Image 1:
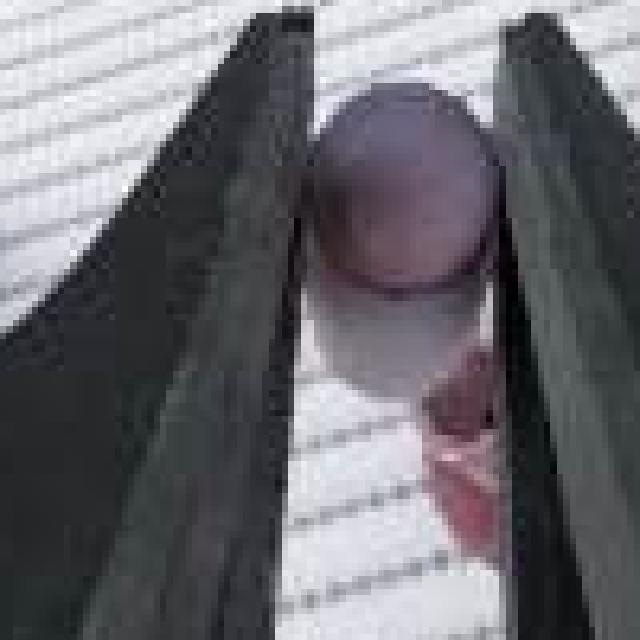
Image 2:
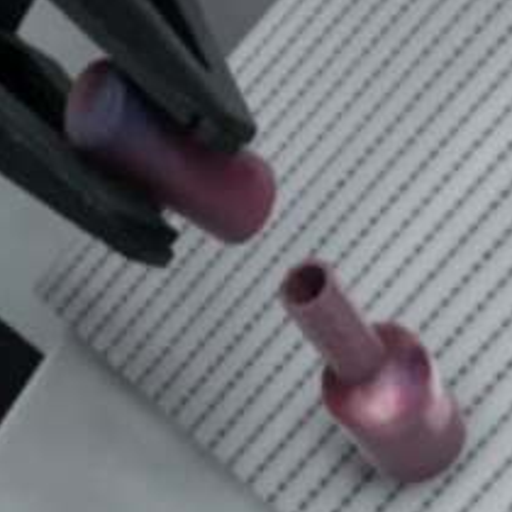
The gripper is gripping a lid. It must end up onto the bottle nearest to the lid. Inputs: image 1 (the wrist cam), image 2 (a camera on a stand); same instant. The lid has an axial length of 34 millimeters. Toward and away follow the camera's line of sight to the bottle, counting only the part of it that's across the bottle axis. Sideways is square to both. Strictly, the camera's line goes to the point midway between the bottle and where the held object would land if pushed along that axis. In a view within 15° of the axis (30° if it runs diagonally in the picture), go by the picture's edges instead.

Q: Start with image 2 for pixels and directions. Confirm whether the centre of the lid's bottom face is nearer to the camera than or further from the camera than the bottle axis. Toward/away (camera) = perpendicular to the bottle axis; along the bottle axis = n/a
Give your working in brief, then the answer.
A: Image 2: leading end at (245, 202), bottle at (305, 284)
Image 1: leading end at (394, 298), bottle at (461, 391)
Let g be the gap along the axis, d the offset away from image 2's camera, and s the offset to the right in image 2
s ≈ -0.3 mm
In image 2 it looks 17.1 mm out along the axis: 0.7 g + 0.72 d = 17.1
In image 1 it looks 9.1 mm out along the axis: 0.29 g - 0.56 d + 0.78 s = 9.1
Solving: g = 27.1 mm, d = -2.6 mm
Answer: nearer
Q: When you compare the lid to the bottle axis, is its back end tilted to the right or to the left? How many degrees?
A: left, 17°
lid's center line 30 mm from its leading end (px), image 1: (403, 194)
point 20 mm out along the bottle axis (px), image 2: (259, 219)
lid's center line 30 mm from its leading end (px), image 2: (109, 115)
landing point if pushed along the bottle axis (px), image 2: (310, 293)
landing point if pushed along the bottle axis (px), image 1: (464, 363)
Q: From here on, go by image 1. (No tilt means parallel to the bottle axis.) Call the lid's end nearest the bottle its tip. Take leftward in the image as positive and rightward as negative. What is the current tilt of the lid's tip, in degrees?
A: 17°
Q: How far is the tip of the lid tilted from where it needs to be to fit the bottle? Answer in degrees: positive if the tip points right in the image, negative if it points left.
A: -17°
